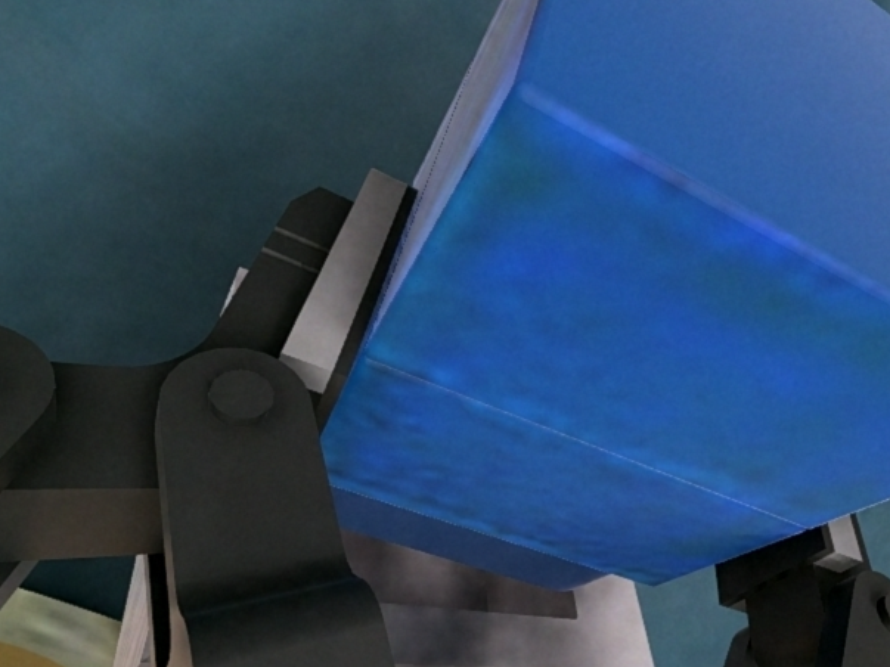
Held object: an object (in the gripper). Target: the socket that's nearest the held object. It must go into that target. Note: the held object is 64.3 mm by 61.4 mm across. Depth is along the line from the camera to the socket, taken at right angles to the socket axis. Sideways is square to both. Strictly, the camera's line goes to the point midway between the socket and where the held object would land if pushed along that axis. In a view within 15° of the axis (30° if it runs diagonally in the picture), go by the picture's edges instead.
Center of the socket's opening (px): (439, 474)
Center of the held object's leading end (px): (480, 424)
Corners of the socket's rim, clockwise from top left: (307, 335), (539, 402), (578, 619), (273, 593)
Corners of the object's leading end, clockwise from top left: (382, 263), (612, 364), (589, 601), (284, 513)
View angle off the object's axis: 33°
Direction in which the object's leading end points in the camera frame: [-0.48, 0.46, 0.74]
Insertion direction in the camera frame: [-0.56, 0.62, 0.56]
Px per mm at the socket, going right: 4.4

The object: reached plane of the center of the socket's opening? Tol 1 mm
No
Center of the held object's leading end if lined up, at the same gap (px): (479, 427)

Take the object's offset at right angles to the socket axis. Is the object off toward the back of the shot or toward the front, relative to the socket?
Toward the back

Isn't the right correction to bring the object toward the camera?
Yes

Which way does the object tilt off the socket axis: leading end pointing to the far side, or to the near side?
Far side

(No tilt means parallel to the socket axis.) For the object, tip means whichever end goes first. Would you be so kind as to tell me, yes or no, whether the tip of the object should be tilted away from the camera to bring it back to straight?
No

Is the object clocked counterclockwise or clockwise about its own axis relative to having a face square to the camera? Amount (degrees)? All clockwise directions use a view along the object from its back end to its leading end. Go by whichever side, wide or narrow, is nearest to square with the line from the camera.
28° counterclockwise

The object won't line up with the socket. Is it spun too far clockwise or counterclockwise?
It's spun 11° too far clockwise.

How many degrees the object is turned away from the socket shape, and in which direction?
11° clockwise

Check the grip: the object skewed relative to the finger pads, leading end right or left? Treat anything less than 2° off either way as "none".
none
